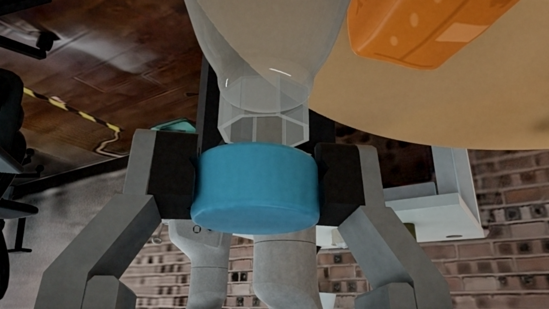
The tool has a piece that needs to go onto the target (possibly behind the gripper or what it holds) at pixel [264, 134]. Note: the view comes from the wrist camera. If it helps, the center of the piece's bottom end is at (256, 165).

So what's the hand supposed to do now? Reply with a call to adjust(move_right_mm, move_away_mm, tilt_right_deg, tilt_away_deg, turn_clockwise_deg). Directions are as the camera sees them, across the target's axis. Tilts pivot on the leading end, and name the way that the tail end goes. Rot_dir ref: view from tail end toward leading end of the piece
adjust(2.0, 2.5, 0, 2, 0)
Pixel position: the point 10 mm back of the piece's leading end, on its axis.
(255, 203)
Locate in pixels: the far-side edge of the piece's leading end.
(256, 184)
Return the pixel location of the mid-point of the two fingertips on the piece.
(257, 143)
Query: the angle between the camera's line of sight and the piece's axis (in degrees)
69
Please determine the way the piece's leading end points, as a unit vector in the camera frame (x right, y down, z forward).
[0.00, -0.92, 0.39]
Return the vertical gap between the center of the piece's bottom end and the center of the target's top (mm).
9.9
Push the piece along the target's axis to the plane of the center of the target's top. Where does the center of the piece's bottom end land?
(257, 130)
